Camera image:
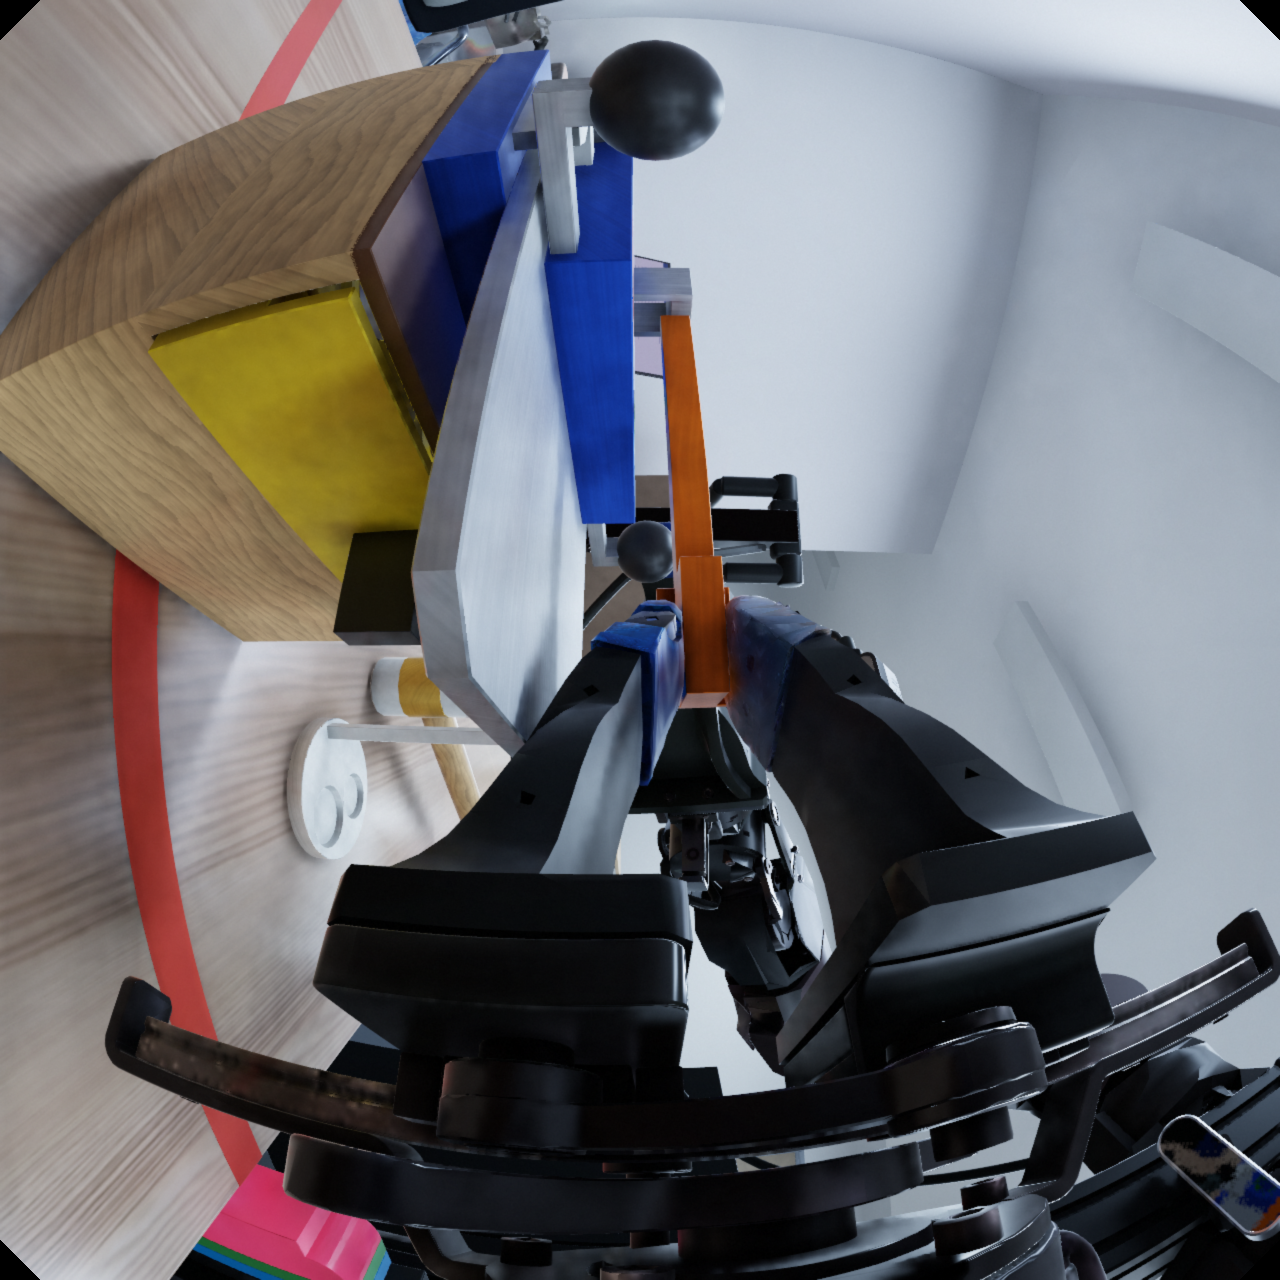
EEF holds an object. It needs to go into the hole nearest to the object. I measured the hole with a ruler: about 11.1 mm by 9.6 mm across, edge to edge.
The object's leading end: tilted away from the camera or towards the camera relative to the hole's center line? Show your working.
Leading end at [674, 320]
50 mm back along its center line: [686, 475]
If it were straight, that would be at [683, 458]
The difference has a component of 18.6 px away from the camera
At about 2.64 px/mm, that's 18.6 / 2.64 = 7.0 mm
Its back end leans asin(7.0 / 50) = 8° that way, so its leading end points towards the camera
Final answer: towards
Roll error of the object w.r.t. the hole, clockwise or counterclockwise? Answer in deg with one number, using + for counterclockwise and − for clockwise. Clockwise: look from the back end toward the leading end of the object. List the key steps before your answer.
Across its leading end, its midline runs from [660, 320] to [689, 320]
Matched to the hole, that would run from [660, 320] to [689, 320]
So it's rolled about 0°
Final answer: 0
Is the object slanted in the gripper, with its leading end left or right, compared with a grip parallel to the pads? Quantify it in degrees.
0 degrees
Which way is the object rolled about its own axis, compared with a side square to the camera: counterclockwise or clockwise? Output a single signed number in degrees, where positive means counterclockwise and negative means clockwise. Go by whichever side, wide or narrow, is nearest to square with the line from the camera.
-5
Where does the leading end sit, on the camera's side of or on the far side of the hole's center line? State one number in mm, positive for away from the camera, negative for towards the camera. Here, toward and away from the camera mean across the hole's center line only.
-0.6
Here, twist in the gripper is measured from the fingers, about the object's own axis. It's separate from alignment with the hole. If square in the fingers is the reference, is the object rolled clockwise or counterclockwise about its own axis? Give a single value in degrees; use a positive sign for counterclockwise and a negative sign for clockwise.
0
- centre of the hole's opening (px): [647, 315]
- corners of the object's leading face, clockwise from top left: [660, 314], [689, 314], [688, 326], [659, 326]
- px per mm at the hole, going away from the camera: 2.7
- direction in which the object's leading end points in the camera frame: [-0.03, -0.97, 0.23]
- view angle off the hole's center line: 38 degrees
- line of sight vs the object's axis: 47 degrees
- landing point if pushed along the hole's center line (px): [674, 313]
